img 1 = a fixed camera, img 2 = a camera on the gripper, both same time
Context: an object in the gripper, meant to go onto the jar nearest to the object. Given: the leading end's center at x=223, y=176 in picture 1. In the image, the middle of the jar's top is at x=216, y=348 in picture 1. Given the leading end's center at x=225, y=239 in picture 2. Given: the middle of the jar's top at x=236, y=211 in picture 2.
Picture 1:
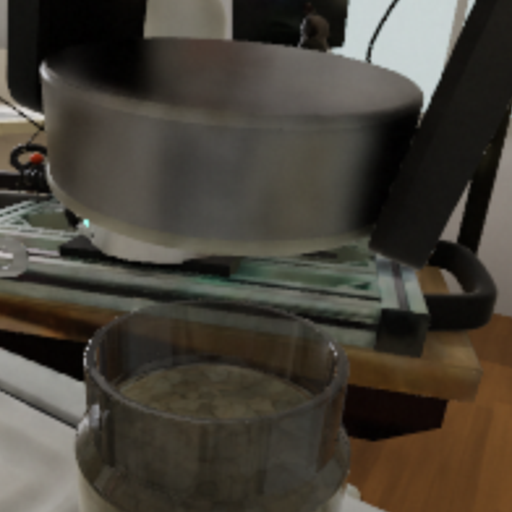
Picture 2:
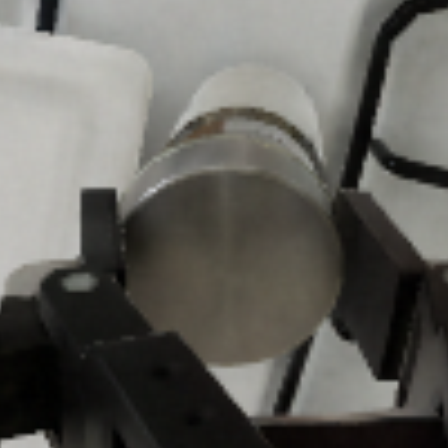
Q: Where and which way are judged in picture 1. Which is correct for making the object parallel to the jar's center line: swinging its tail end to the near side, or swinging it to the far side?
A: far side
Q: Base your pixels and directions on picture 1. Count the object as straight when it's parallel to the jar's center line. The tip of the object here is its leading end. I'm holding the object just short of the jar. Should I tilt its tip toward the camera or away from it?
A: Toward the camera.
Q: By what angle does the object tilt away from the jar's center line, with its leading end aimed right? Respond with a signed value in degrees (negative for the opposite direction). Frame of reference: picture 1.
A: -2.3
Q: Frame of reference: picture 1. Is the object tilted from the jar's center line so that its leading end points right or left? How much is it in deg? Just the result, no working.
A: 2.3° left
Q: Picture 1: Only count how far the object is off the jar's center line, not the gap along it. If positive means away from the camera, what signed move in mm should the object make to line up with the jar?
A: -2.4 mm
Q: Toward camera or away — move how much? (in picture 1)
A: 2.4 mm toward the camera.
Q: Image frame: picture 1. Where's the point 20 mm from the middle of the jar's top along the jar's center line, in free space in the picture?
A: x=222, y=214
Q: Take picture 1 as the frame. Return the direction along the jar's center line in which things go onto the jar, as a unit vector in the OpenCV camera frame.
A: [-0.03, 0.91, 0.41]
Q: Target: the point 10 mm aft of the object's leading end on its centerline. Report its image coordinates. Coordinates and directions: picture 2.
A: x=226, y=264
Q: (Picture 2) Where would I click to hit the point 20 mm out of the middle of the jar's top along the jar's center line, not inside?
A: x=231, y=241
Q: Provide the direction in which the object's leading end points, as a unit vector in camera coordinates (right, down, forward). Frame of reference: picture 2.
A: [0.13, -0.53, 0.84]
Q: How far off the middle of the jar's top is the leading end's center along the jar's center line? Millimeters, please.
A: 24.5 mm
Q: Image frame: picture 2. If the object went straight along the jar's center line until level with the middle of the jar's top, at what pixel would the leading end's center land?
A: x=233, y=202
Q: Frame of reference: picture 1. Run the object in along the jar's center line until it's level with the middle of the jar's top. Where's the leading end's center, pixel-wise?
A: x=216, y=340
